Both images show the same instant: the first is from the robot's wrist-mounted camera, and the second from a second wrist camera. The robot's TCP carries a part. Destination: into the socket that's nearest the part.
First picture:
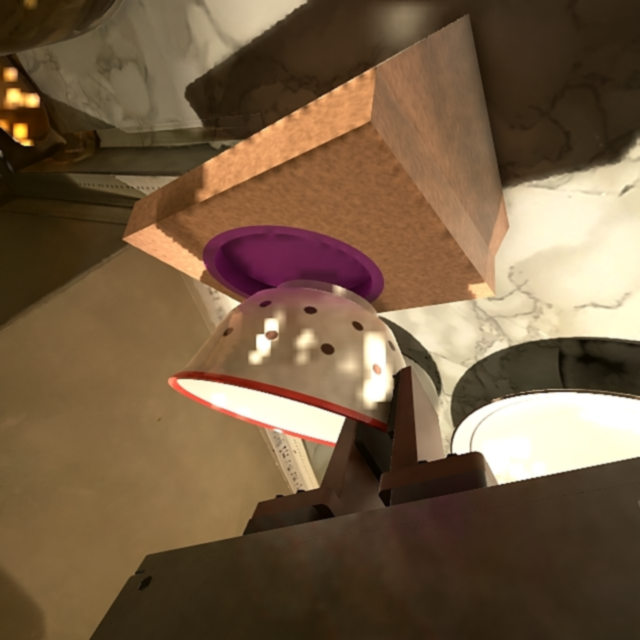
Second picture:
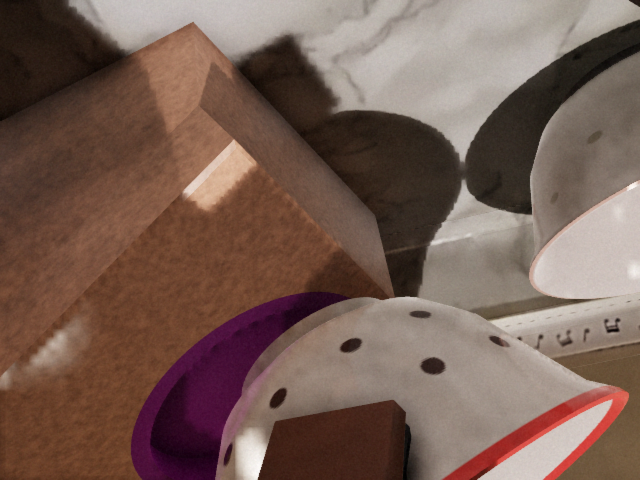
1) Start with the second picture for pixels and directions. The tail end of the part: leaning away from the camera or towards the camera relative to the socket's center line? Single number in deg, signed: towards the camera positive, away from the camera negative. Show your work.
Leading end at (321, 359)
10 mm back along its center line: (337, 385)
If it were straight, that would be at (338, 382)
The difference has a component of 1.8 px away from the camera
At about 1.67 px/mm, that's 1.8 / 1.67 = 1.1 mm
Its tail end leans asin(1.1 / 10) = 6° that way, so its leading end points towards the camera
Answer: -6
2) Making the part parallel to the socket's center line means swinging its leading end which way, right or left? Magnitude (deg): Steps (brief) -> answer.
Leading end at (321, 359)
10 mm back along its center line: (337, 385)
If it were straight, that would be at (338, 382)
The difference has a component of 2.4 px left
At about 3.35 px/mm, that's 2.4 / 3.35 = 0.7 mm
Its tail end leans asin(0.7 / 10) = 4° that way, so its leading end points right
Answer: 4 degrees left
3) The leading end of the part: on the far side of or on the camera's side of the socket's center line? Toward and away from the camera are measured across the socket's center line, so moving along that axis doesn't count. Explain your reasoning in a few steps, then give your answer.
The second picture: leading end at (321, 359), socket at (266, 399)
The first picture: leading end at (325, 307), socket at (293, 278)
Let g be the gap along the axis, d the offset away from the second picture's camera, and s the offset to the right in the second picture
s ≈ 21.1 mm
In the second picture it looks -0.5 mm out along the axis: 0.85 g + 0.53 d - 0.04 s = -0.5
In the first picture it looks 18.9 mm across the axis (right is positive): -0.87 d + 0.5 s = 18.9
Solving: g = 6.4 mm, d = -9.6 mm
Answer: Camera's side
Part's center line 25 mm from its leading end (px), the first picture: (312, 352)
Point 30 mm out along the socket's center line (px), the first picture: (283, 336)
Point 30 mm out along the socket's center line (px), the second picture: (315, 475)
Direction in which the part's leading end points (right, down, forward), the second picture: [-0.50, -0.63, 0.59]
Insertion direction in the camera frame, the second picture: [-0.53, -0.53, 0.66]
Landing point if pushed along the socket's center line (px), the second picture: (310, 346)
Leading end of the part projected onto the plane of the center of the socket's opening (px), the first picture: (327, 296)
